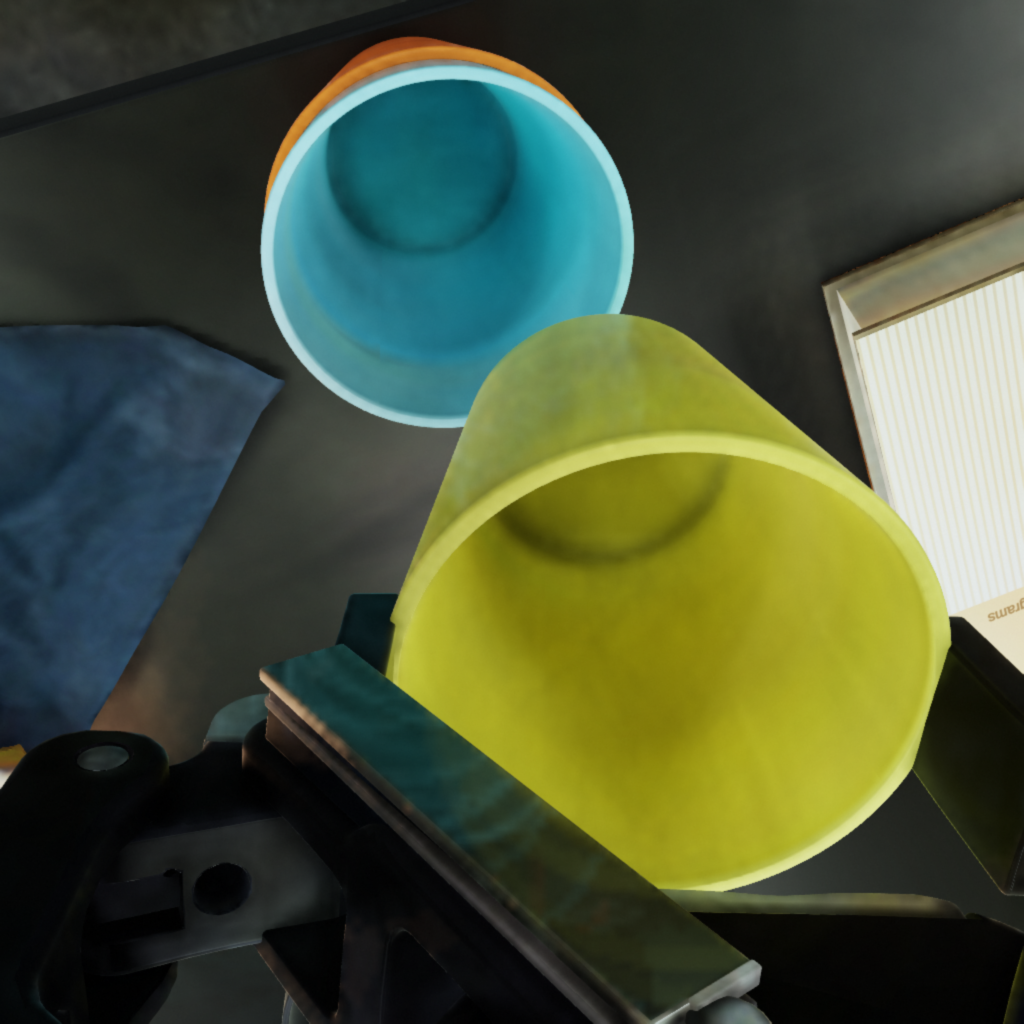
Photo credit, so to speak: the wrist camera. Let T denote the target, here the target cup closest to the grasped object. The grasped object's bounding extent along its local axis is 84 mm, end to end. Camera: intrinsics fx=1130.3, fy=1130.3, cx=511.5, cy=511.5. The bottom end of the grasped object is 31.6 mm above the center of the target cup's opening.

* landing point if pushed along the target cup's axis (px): [573, 376]
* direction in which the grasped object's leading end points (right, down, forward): [-0.03, -0.47, 0.88]
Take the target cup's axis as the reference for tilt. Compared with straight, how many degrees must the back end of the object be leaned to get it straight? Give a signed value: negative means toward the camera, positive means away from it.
+6°
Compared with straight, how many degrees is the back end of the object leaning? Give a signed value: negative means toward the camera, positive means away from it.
-6°
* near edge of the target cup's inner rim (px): [383, 91]
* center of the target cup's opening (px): [451, 263]
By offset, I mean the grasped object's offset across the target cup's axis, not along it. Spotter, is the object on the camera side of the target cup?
No
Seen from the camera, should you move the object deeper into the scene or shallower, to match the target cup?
Shallower
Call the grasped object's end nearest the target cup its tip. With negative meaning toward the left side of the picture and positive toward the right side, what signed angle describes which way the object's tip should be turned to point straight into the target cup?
-5°
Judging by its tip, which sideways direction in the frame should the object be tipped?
Left
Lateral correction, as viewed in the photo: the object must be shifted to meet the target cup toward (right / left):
Left
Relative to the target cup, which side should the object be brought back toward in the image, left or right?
Left
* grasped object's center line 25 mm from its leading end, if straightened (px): [630, 508]
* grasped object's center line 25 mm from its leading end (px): [616, 500]
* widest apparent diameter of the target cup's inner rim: 351 px
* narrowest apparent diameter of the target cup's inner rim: 333 px
